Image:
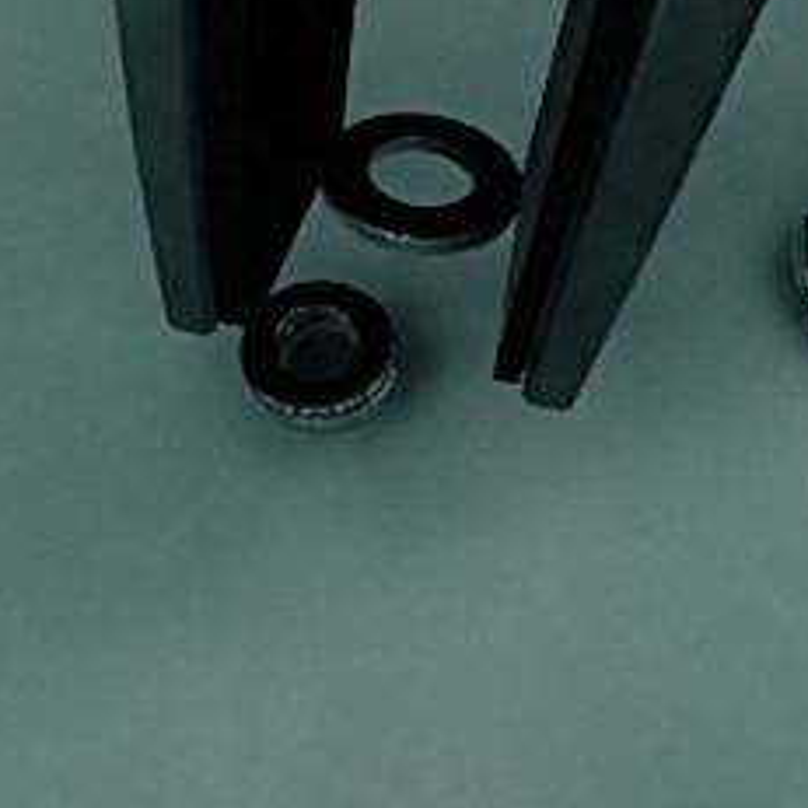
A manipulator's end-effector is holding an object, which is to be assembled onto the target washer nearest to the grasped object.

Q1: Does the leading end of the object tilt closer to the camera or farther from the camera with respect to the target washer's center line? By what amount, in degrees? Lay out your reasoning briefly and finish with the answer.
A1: If it were straight, the object would be seen about 42° from end-on
It's seen about 51° from end-on
Its top leans 51 - 42 = 9° farther from the camera, so its leading end points closer to the camera
Answer: Closer, 9 degrees
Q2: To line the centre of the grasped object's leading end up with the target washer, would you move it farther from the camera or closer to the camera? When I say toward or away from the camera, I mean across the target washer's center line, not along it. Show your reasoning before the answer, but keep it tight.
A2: Leading end at (420, 185), target washer at (317, 343)
Gap along the axis ≈ 27.7 mm
Pushed straight on, it lands at (405, 332)
Its miss has a component of 12.1 px farther from the camera
Scale that way ≈ 6.92 px/mm
Offset = 12.1 / 6.92 = 1.7 mm
Answer: Closer
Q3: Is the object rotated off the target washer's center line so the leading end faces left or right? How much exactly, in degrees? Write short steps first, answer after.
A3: Leading end at (420, 185)
10 mm back along its center line: (433, 100)
If it were straight, that would be at (429, 110)
The difference has a component of 4.9 px right
At about 11.18 px/mm, that's 4.9 / 11.18 = 0.4 mm
Its top leans asin(0.4 / 10) = 2° that way, so its leading end points left
Answer: Left, 2 degrees
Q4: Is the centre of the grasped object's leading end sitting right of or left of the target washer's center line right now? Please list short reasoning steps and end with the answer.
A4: Leading end at (420, 185), target washer at (317, 343)
Gap along the axis ≈ 27.7 mm
Pushed straight on, it lands at (405, 332)
Its miss has a component of 87.6 px right
Scale that way ≈ 8.0 px/mm
Offset = 87.6 / 8.0 = 11.0 mm
Answer: Right
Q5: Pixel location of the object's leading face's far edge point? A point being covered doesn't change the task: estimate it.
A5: (417, 126)
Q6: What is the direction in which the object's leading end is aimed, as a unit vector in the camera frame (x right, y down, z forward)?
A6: [-0.20, 0.66, 0.72]
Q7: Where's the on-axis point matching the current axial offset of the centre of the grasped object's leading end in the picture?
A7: (307, 196)
